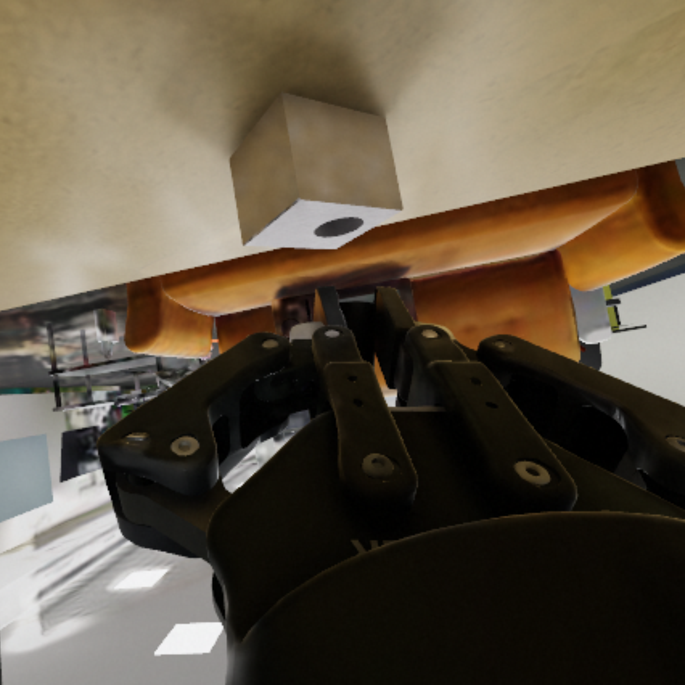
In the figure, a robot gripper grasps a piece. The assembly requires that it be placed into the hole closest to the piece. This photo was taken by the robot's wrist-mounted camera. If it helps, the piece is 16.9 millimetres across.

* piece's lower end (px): [353, 305]
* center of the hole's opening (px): [338, 227]
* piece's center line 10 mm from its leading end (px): [353, 331]
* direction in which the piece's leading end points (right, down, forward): [0.02, -0.99, 0.10]
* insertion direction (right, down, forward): [-0.15, -0.98, 0.10]
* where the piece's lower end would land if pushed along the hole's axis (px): [339, 227]
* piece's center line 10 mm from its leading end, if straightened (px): [358, 331]
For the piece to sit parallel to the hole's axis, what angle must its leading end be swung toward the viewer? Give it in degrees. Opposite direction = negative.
2
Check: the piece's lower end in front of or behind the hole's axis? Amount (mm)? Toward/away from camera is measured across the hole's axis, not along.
0.0 mm
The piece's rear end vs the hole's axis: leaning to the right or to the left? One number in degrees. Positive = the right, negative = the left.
-10
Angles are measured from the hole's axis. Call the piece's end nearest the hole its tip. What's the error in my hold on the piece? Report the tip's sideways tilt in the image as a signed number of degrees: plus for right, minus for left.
10°
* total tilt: 10°
